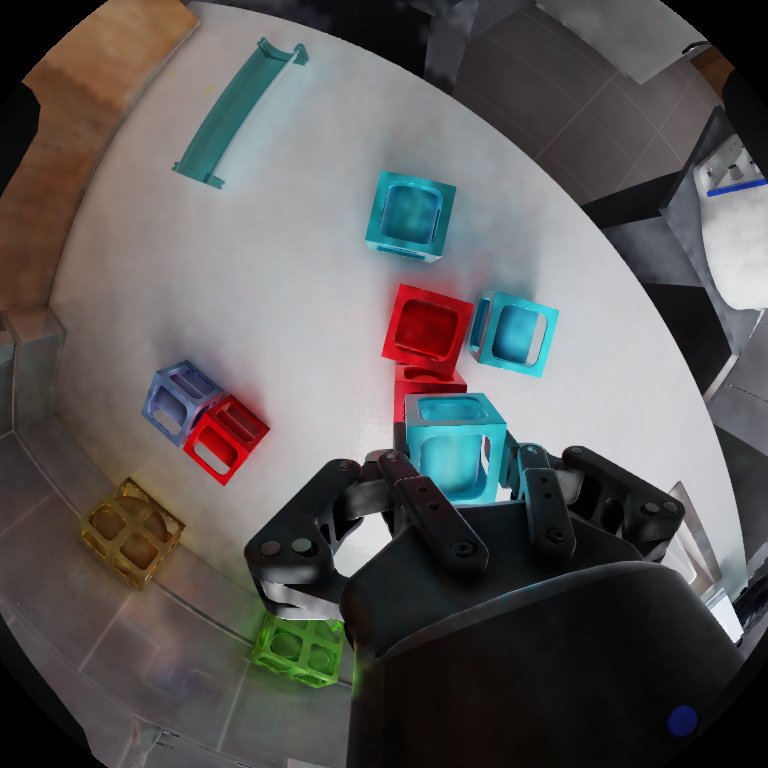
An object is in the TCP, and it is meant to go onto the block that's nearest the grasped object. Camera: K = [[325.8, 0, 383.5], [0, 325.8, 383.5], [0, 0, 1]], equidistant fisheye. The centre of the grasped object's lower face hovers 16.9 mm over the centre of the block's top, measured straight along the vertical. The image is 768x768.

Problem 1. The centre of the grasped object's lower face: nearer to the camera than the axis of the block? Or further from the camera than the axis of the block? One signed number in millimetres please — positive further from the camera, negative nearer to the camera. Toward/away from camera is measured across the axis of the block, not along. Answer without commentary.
3
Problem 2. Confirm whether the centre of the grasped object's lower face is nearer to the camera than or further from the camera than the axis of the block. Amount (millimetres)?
3 mm further
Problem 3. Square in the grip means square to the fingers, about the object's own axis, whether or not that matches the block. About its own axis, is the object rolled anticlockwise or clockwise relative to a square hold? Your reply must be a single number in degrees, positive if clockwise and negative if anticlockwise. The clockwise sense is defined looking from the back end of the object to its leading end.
0
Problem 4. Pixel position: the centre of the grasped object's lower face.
(443, 429)
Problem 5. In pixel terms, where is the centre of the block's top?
(429, 417)
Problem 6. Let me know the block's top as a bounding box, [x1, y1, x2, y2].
[392, 381, 468, 449]
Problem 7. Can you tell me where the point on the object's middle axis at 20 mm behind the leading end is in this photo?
(449, 445)
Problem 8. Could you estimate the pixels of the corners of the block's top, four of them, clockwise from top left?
(394, 381), (468, 383), (460, 449), (392, 448)
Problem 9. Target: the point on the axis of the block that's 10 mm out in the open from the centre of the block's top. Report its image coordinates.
(430, 423)
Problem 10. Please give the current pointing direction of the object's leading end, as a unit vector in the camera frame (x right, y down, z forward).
[0.01, -0.28, 0.96]
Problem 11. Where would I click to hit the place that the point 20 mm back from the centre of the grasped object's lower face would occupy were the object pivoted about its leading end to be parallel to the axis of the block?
(448, 445)
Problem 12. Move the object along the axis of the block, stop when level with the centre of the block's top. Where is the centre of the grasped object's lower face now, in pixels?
(440, 418)
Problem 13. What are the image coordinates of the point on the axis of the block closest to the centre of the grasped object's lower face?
(431, 428)
